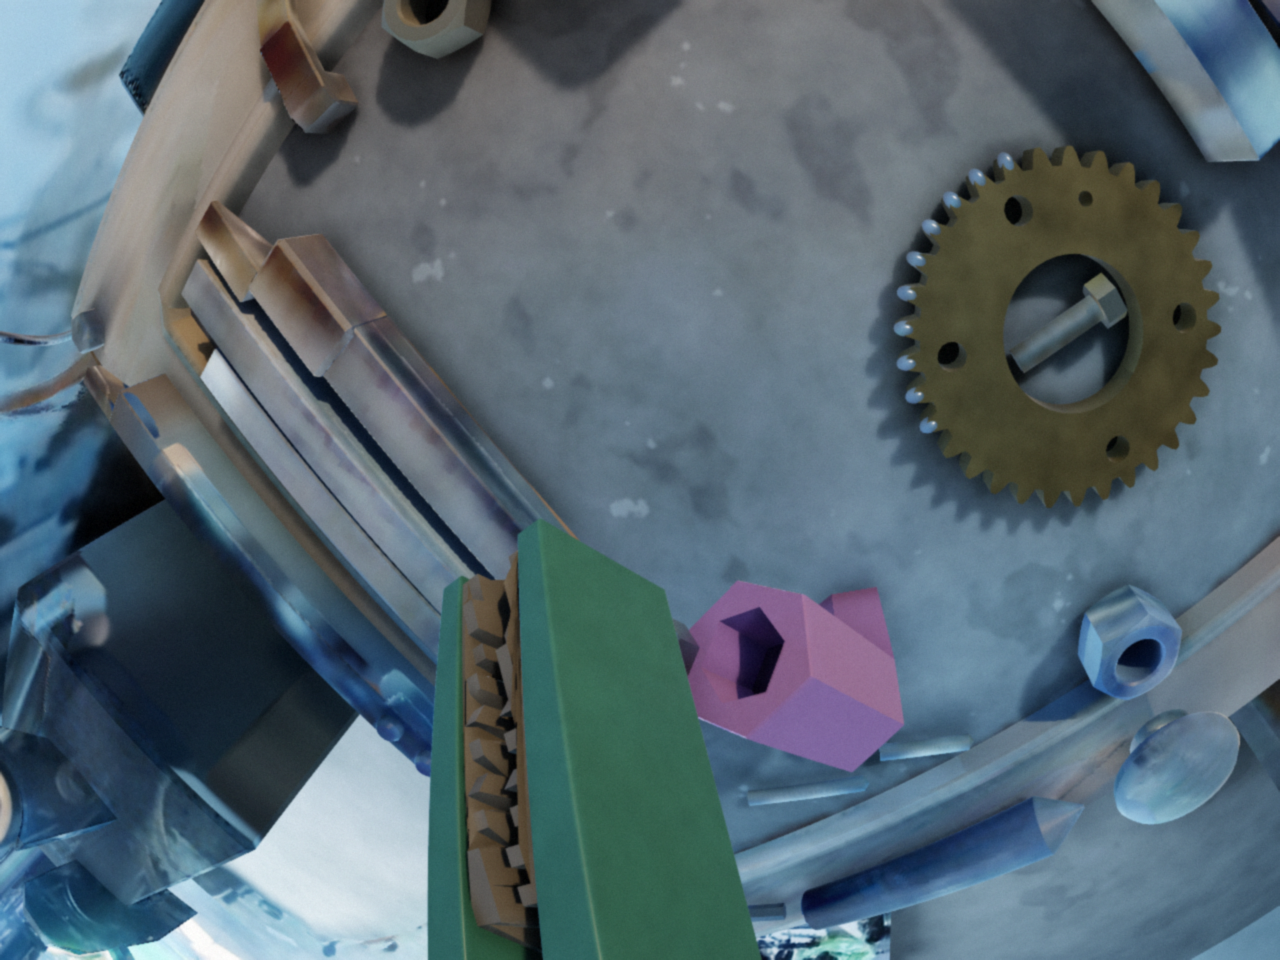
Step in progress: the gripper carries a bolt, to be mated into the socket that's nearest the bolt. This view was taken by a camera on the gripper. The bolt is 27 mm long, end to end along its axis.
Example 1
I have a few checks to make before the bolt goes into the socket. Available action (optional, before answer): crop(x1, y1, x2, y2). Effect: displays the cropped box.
crop(600, 530, 860, 790)
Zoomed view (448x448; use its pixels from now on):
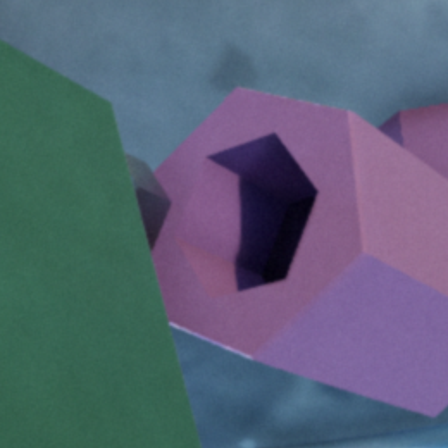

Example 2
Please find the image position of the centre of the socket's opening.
x=243, y=215

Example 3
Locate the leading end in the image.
x=123, y=217

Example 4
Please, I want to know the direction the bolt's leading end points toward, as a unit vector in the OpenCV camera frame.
[0.65, 0.46, 0.60]

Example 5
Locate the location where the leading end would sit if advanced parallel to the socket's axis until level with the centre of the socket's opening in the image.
x=181, y=243

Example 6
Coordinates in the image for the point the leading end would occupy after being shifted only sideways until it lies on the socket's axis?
x=188, y=186

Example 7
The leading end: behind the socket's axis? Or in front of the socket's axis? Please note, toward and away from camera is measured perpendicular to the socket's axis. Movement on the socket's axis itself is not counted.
behind
